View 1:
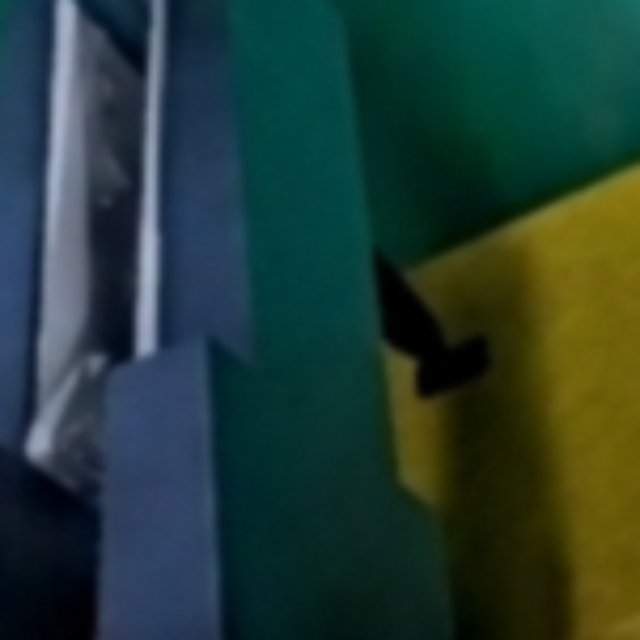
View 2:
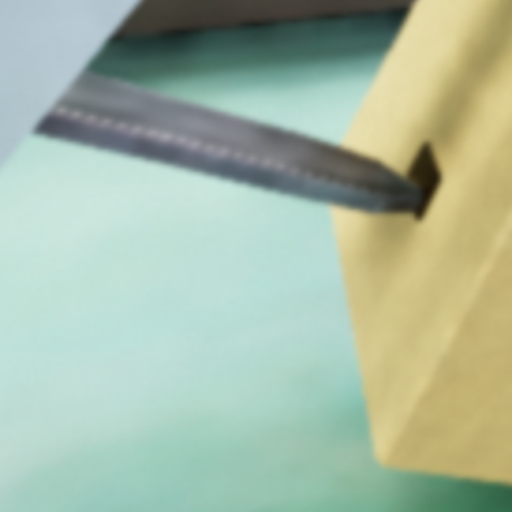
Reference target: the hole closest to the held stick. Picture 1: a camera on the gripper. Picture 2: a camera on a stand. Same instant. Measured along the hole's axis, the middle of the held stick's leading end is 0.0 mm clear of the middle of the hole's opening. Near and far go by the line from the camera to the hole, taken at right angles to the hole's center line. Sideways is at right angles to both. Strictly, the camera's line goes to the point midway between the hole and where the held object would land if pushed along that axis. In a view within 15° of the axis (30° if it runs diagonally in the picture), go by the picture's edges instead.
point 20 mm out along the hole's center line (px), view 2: [183, 109]

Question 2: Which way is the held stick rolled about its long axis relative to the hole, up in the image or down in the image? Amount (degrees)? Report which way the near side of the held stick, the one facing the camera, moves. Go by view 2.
down, 14 degrees

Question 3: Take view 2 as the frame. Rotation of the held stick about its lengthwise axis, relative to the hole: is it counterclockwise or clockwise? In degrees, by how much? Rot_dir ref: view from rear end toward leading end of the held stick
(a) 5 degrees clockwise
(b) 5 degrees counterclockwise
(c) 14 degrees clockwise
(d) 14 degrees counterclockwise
c
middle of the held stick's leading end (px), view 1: [439, 361]
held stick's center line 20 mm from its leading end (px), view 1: [307, 209]

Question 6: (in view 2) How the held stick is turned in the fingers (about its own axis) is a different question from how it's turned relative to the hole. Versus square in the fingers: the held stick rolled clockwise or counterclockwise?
clockwise
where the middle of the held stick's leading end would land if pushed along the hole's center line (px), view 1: [439, 361]
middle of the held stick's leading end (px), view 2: [417, 199]
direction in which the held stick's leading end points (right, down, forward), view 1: [0.57, 0.65, 0.51]

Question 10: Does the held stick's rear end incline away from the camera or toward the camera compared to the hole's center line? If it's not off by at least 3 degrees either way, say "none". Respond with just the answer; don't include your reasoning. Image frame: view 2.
none
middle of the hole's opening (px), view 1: [451, 368]
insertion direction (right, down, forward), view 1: [0.57, 0.64, 0.52]
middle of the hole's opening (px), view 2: [422, 180]
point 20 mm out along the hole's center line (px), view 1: [320, 216]
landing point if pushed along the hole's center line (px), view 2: [418, 199]
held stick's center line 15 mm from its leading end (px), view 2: [240, 152]

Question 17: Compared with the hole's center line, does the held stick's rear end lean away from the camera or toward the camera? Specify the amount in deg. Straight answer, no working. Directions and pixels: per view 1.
away, 1 degree

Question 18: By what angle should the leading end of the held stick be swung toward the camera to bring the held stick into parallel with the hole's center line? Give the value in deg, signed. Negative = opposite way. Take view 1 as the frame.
-1
